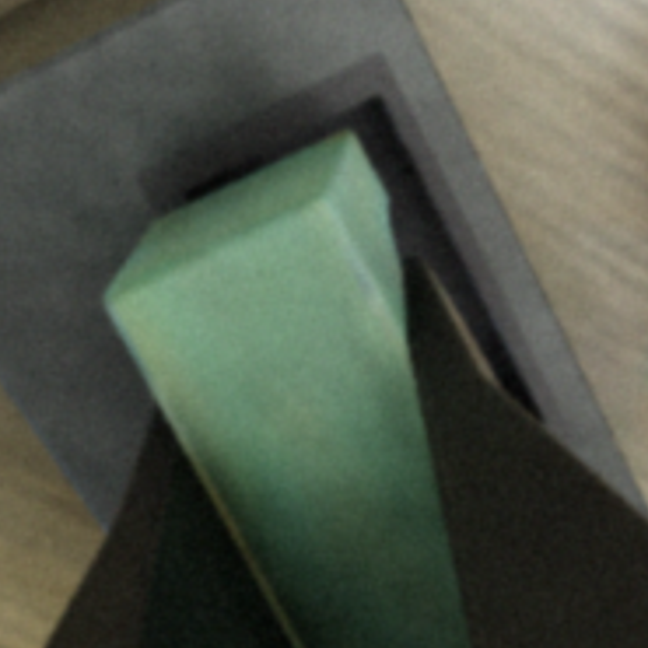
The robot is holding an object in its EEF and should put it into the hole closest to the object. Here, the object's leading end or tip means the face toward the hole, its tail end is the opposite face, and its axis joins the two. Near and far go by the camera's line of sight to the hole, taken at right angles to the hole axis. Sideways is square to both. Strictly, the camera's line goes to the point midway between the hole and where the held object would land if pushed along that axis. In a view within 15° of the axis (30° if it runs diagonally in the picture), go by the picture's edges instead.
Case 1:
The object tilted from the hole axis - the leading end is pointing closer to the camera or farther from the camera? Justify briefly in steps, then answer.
Leading end at (359, 375)
20 mm back along its center line: (341, 443)
If it were straight, that would be at (398, 475)
The difference has a component of 40.5 px closer to the camera
At about 6.66 px/mm, that's 40.5 / 6.66 = 6.1 mm
Its tail end leans asin(6.1 / 20) = 18° that way, so its leading end points farther from the camera
Answer: Farther

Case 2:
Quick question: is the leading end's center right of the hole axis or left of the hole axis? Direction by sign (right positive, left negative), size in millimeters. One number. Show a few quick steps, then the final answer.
Leading end at (359, 375), hole at (367, 317)
Gap along the axis ≈ 12.8 mm
Pushed straight in, it lands at (338, 320)
Its miss has a component of 27.7 px left
Scale that way ≈ 7.23 px/mm
Offset = 27.7 / 7.23 = 3.8 mm
Answer: -3.8

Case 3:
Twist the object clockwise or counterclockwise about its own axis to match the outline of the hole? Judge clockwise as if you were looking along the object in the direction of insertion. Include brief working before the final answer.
Across its leading end, its midline runs from (261, 416) to (463, 331)
Matched to the hole, that would run from (258, 411) to (466, 337)
So it's rolled about 3° counterclockwise
Answer: Clockwise
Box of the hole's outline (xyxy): [168, 92, 547, 514]
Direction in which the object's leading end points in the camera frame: [0.25, -0.20, 0.95]
